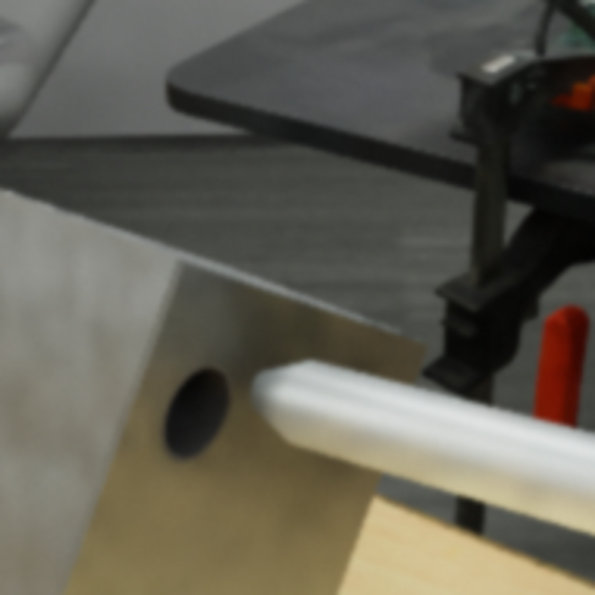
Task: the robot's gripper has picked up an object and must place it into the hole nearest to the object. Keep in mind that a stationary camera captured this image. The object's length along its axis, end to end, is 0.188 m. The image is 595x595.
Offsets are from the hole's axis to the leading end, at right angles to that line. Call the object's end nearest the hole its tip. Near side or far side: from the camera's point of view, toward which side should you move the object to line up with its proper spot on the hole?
Near side
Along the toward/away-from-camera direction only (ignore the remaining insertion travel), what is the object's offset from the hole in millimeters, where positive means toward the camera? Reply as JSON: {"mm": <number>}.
{"mm": -2.0}
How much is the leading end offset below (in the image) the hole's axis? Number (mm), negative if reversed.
-3.5
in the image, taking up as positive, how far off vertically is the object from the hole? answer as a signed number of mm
+3.5 mm
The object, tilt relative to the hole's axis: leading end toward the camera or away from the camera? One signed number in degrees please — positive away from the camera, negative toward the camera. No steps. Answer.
2
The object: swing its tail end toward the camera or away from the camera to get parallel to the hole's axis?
away
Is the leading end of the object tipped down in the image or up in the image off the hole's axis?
down
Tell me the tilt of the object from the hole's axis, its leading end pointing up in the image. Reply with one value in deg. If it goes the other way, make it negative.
-6
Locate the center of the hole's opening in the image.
(197, 412)
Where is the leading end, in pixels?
(261, 390)
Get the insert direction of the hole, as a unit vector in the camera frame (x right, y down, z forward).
[-0.78, -0.28, 0.56]
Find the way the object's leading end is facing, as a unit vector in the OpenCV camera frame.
[-0.80, -0.17, 0.58]
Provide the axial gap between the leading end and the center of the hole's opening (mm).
3.2 mm
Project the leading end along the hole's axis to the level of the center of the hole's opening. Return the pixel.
(229, 376)
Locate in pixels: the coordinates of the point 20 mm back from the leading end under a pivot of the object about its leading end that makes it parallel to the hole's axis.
(486, 486)
